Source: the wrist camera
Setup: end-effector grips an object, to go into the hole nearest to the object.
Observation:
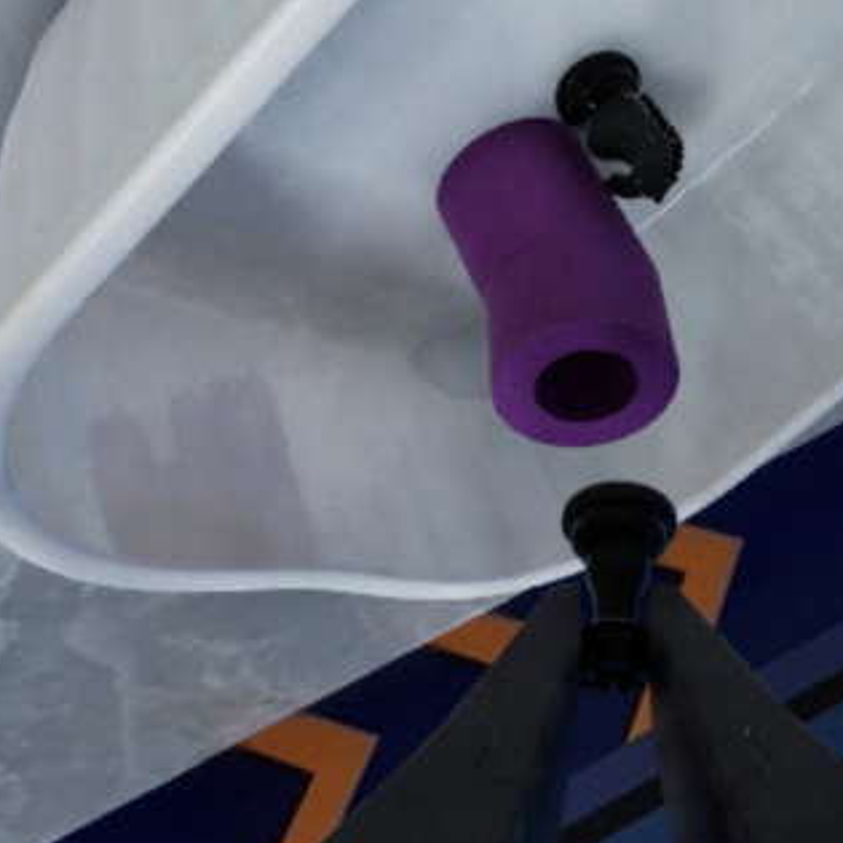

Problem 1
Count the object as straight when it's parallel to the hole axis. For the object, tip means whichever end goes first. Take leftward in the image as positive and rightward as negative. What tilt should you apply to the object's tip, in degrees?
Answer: 9°

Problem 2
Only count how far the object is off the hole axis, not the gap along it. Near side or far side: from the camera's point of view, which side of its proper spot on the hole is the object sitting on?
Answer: Near side

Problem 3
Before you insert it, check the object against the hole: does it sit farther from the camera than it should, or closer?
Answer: Closer

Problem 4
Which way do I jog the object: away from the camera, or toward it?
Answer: away

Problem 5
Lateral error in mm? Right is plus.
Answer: 2.4 mm

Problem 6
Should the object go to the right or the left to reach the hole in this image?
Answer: The left

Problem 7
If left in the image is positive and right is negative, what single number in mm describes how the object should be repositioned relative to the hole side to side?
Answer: +2.4 mm
